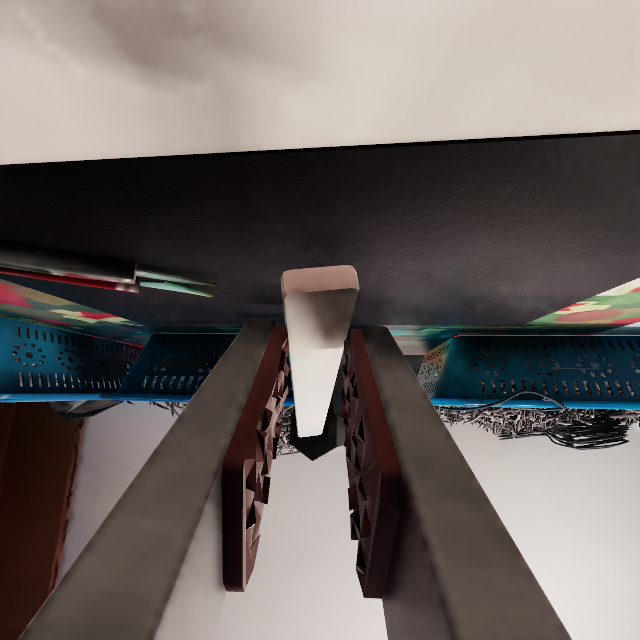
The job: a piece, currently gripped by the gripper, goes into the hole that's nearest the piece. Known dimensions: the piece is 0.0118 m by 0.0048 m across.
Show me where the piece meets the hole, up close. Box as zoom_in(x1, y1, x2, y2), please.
zoom_in(210, 360, 340, 490)
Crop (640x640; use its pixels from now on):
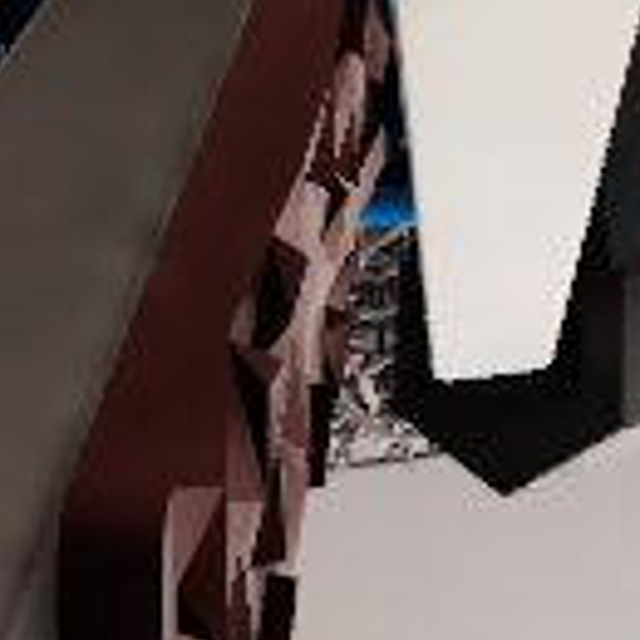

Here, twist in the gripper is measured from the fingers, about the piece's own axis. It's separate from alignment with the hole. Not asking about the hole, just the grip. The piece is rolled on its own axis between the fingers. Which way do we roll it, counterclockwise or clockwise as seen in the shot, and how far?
Clockwise, 10.2°

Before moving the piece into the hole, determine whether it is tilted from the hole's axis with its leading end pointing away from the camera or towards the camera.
away

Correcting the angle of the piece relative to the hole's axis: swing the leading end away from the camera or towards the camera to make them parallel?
towards

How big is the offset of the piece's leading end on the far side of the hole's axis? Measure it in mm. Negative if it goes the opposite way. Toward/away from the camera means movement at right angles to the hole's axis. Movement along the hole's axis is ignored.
-0.4

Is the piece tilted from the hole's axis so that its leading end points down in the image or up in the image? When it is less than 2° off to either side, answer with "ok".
down

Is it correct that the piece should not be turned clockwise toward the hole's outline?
No

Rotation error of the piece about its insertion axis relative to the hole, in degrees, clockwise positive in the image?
-11.1
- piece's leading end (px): (490, 351)
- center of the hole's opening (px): (505, 346)
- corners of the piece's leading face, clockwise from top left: (428, 334), (546, 319), (553, 368), (433, 384)
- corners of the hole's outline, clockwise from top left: (433, 294), (581, 300), (580, 400), (430, 390)
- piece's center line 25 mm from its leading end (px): (494, 302)
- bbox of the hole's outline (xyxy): [430, 294, 581, 400]
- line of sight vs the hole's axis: 25.0°
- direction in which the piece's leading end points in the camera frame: [-0.04, 0.45, 0.89]
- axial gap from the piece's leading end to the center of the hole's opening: 4.3 mm
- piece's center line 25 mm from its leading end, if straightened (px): (367, 374)
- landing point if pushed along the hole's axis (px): (509, 348)
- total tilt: 29.1°
